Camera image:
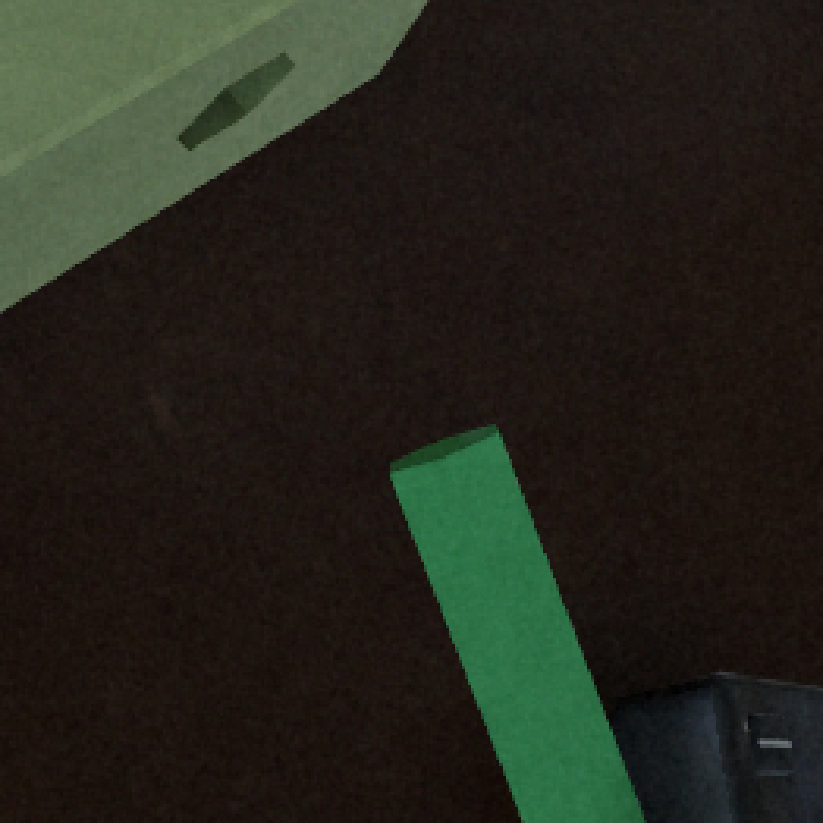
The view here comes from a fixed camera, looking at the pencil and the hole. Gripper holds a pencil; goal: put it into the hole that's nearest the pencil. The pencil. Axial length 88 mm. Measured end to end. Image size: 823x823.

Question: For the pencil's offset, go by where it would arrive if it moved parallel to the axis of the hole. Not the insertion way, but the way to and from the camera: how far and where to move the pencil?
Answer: 11.5 mm closer to the camera
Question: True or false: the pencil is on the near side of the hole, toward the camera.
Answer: False
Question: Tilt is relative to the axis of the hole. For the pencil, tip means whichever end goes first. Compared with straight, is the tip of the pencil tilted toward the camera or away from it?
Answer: The tip is tilted 11° toward the camera.
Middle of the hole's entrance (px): (237, 101)
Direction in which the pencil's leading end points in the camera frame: [-0.32, -0.93, -0.18]
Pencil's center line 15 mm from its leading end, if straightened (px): (607, 641)
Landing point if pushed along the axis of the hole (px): (212, 175)
